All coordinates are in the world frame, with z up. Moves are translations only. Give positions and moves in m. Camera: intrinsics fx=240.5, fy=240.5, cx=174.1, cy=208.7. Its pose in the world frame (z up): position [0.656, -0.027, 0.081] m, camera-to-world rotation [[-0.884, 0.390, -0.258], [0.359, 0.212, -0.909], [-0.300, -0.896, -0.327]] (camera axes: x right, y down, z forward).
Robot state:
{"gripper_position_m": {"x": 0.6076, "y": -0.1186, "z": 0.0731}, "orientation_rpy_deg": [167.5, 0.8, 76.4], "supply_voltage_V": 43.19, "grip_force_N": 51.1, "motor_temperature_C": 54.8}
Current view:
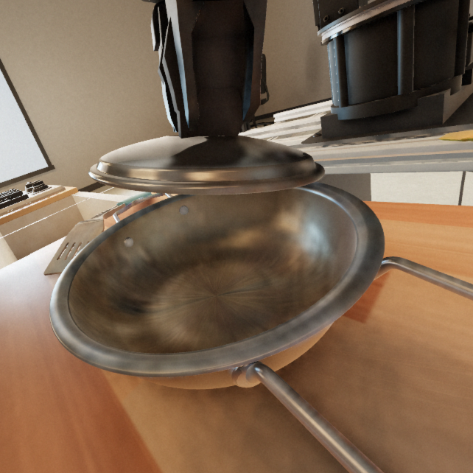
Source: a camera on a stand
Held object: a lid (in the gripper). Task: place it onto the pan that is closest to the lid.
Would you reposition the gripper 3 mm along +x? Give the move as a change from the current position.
{"x": 0.0030, "y": 0.0000, "z": 0.0000}
